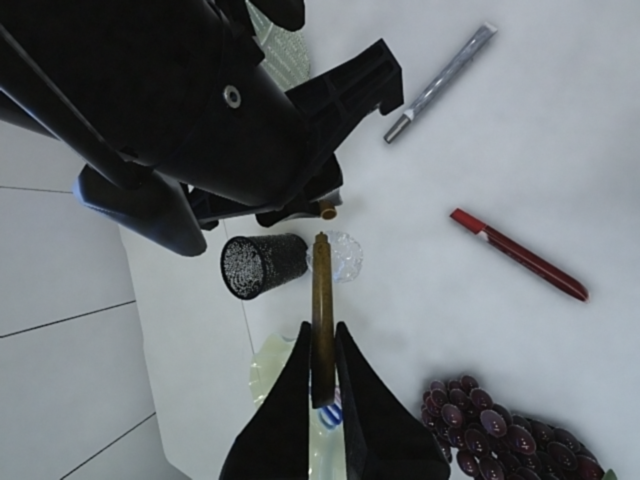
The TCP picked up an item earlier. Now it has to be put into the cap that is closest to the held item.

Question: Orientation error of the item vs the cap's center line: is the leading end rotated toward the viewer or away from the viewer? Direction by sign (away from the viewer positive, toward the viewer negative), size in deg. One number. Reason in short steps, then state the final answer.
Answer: If it were straight, the item would be seen about 53° from end-on
It's seen about 57° from end-on
Its rear end leans 57 - 53 = 4° away from the viewer, so its leading end points toward the viewer
Final answer: -4
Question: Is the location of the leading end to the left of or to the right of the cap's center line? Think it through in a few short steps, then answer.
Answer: Leading end at [321, 231], cap at [329, 214]
Gap along the axis ≈ 17.1 mm
Pushed straight in, it lands at [318, 216]
Its miss has a component of 10.2 px to the left
Scale that way ≈ 1.14 px/mm
Offset = 10.2 / 1.14 = 8.9 mm
Final answer: left
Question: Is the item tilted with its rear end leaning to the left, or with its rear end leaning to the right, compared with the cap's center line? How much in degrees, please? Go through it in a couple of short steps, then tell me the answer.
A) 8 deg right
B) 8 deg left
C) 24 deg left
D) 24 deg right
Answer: Leading end at [321, 231]
50 mm back along its center line: [322, 291]
If it were straight, that would be at [332, 289]
The difference has a component of 10.3 px to the left
At about 1.45 px/mm, that's 10.3 / 1.45 = 7.1 mm
Its rear end leans asin(7.1 / 50) = 8° that way, so its leading end points to the right
Final answer: B
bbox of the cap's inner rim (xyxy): [322, 210, 335, 219]
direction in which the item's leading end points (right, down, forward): [-0.01, -0.86, 0.51]
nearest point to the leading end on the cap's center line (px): [332, 230]
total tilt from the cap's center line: 9 deg
